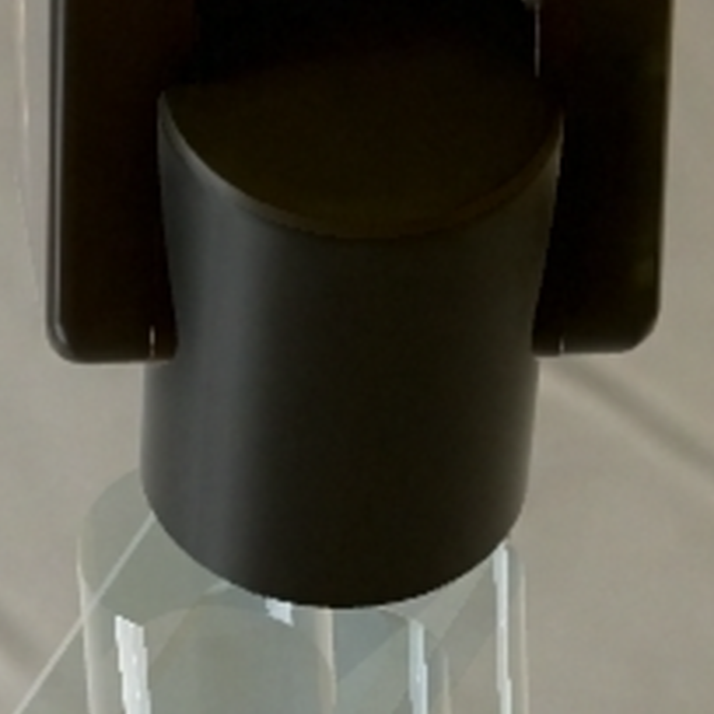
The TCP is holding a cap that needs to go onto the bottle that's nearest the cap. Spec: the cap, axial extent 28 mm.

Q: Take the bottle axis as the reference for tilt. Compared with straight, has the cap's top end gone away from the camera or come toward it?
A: Toward
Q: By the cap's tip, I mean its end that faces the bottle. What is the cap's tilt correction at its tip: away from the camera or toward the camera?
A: The tip needs 2° toward the camera.
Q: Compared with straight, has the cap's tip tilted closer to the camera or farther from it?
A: Farther from the camera.
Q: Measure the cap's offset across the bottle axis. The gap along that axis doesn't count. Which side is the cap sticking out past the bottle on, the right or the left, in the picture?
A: right
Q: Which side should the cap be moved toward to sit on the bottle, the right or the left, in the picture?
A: left
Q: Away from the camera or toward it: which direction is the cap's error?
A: Toward the camera.
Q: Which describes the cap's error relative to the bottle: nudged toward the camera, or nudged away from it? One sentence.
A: It's nudged toward the camera.
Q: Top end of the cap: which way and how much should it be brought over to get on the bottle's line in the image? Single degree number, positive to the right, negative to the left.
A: -5°
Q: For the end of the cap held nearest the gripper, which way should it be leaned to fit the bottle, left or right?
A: left
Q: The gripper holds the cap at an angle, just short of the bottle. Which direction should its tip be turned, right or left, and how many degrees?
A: Right, 5 degrees
